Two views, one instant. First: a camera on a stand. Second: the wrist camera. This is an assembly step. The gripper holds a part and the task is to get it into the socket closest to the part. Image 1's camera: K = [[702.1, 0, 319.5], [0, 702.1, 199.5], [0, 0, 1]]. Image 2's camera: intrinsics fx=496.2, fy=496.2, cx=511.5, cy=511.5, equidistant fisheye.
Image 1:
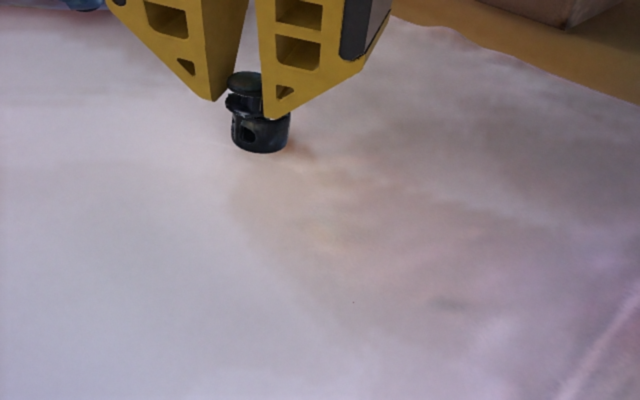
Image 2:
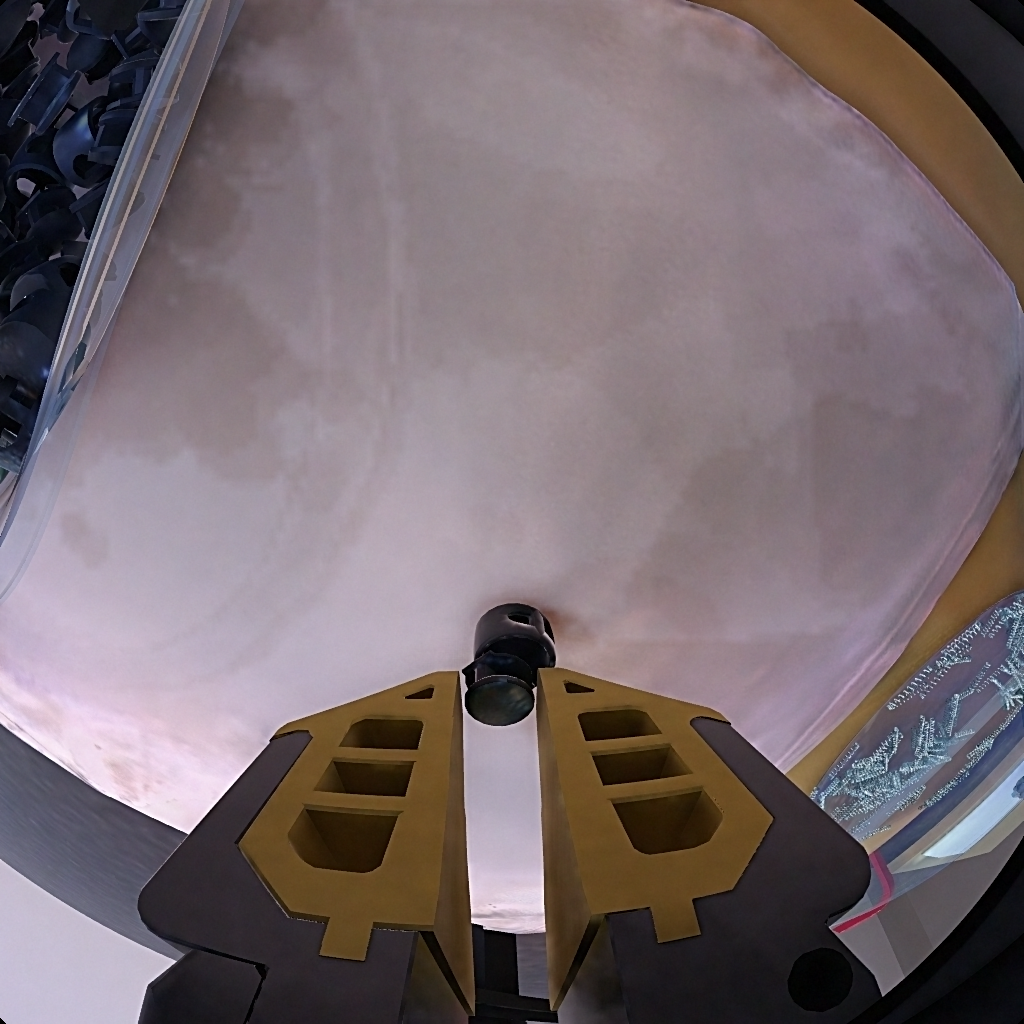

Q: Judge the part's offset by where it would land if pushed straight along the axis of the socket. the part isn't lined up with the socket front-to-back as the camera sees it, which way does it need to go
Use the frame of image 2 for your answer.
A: forward, toward the camera

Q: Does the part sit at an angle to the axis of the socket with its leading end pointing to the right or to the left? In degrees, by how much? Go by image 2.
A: 0°

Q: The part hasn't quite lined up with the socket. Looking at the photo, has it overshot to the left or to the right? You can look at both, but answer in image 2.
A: It has overshot to the left.

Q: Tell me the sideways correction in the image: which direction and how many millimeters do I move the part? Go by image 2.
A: Right, 3.3 mm

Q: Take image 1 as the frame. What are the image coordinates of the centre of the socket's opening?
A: (262, 108)

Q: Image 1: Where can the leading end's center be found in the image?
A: (248, 106)

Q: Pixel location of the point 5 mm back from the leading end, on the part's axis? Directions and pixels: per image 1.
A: (250, 89)

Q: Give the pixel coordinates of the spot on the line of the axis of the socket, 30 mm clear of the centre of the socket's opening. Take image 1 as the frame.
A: (272, 3)

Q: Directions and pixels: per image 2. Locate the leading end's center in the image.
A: (498, 677)

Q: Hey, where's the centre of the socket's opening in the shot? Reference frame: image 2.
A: (515, 664)

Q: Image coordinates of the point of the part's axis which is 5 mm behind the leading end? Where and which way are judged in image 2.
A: (499, 695)

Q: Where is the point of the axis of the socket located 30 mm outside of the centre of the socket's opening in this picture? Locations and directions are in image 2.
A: (523, 791)

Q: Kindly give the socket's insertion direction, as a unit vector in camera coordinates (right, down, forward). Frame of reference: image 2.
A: [-0.04, -0.40, 0.91]

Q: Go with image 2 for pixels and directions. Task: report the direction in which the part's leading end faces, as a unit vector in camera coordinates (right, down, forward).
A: [-0.05, -0.42, 0.90]

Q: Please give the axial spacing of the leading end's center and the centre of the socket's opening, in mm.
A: 1.0

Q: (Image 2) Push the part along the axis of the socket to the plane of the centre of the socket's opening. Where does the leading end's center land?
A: (498, 673)

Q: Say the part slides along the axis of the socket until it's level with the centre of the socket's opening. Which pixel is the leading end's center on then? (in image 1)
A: (248, 109)

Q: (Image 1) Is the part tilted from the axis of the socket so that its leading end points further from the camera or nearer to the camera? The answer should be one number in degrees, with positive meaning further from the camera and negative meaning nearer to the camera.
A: +1
